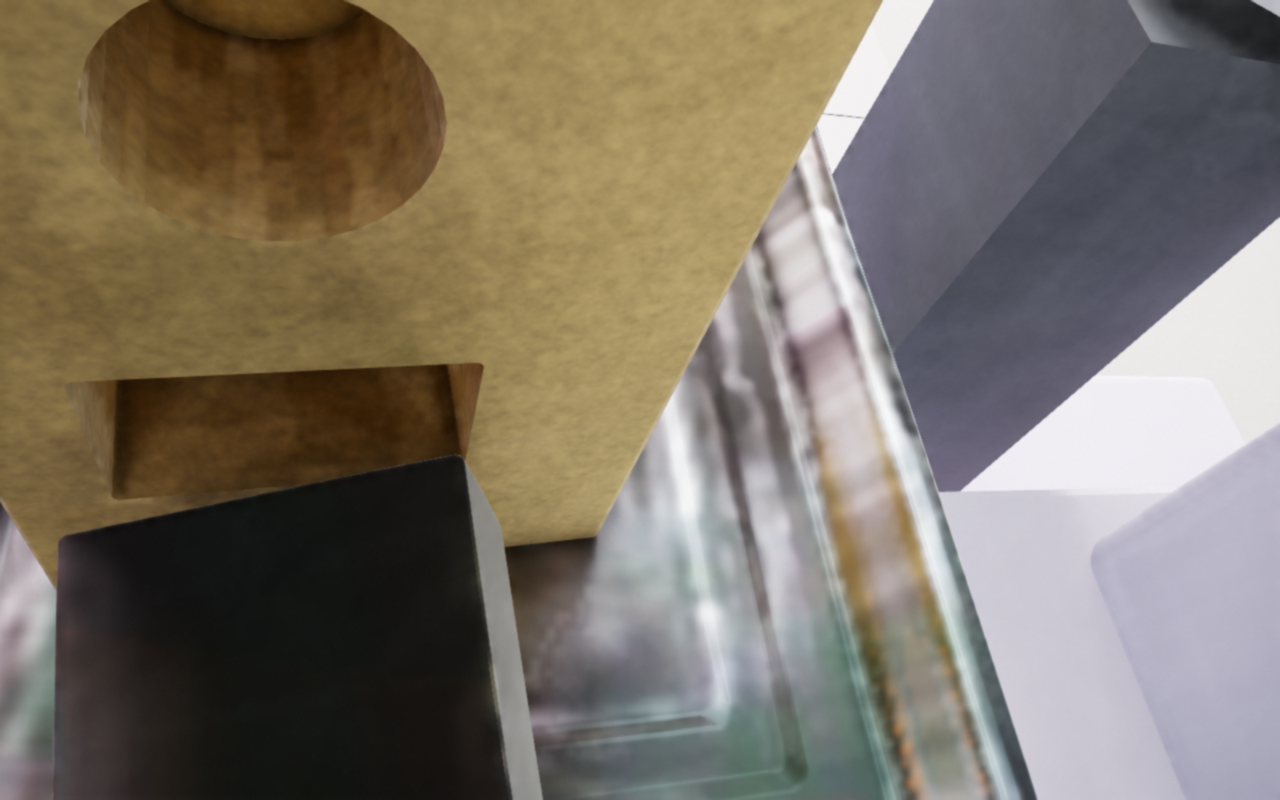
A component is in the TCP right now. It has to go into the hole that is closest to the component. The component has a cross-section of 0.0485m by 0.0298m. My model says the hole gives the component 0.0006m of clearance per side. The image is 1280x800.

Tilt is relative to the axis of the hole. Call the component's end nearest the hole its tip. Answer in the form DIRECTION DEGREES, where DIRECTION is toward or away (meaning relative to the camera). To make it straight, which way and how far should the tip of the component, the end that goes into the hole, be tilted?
away 4.2

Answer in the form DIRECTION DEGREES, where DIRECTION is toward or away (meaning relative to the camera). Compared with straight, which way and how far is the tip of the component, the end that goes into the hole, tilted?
toward 4.2

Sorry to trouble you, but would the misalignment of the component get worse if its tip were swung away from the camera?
No

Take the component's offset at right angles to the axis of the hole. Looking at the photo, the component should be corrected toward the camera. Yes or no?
Yes

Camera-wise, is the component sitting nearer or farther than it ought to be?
farther

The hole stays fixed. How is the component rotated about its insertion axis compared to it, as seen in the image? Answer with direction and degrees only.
counterclockwise 17.2 degrees
